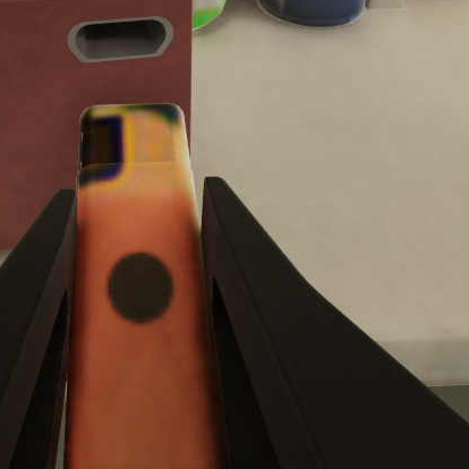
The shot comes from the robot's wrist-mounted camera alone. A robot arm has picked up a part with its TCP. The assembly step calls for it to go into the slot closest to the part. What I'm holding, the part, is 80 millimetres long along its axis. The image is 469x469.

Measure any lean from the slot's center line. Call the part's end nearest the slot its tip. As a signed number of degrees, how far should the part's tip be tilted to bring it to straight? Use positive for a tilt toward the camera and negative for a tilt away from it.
-14°
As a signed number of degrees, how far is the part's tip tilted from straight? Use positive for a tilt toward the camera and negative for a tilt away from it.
+14°
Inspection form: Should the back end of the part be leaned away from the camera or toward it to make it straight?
The back end should be leaned 14° toward the camera.
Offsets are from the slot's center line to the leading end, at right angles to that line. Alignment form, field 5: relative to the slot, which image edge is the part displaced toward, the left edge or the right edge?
Left edge
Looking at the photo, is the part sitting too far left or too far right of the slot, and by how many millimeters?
Too far left, 0.9 mm
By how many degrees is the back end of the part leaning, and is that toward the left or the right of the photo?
7°, toward the left.
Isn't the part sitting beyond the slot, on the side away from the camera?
Yes
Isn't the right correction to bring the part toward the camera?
Yes
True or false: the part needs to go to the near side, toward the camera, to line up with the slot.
True
